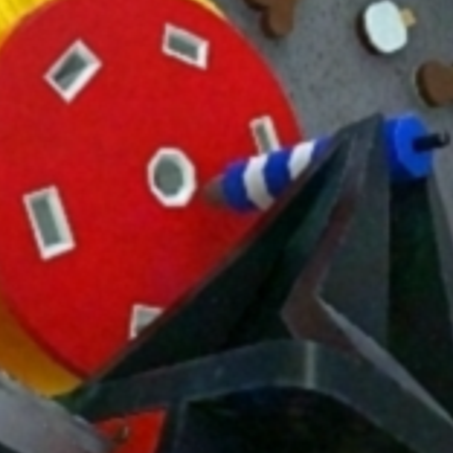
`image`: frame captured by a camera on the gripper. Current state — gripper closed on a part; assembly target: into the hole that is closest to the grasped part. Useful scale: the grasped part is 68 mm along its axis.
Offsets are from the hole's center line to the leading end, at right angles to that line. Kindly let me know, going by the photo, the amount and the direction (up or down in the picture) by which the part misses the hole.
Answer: Down, 7 mm

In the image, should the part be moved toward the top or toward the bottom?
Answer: Top

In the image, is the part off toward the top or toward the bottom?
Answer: Bottom

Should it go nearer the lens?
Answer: Yes

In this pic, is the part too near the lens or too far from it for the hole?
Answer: Too far

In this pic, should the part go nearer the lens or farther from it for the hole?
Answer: Nearer
